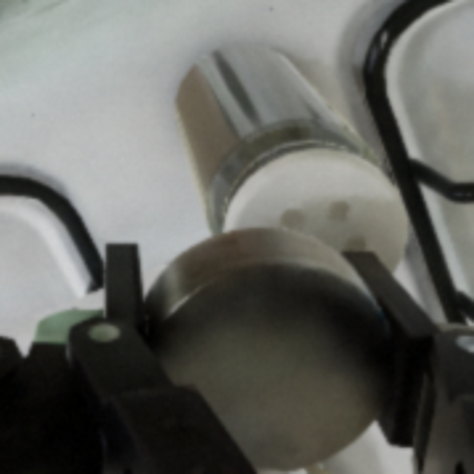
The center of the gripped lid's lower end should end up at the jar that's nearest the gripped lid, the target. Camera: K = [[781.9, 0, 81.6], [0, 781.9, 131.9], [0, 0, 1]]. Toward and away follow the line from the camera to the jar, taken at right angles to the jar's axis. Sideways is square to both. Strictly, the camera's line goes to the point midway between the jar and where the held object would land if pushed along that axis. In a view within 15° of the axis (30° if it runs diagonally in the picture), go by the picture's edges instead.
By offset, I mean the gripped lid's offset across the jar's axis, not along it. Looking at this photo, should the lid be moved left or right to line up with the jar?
It should be moved right.

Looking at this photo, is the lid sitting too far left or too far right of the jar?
It's sitting too far left.

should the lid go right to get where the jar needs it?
yes
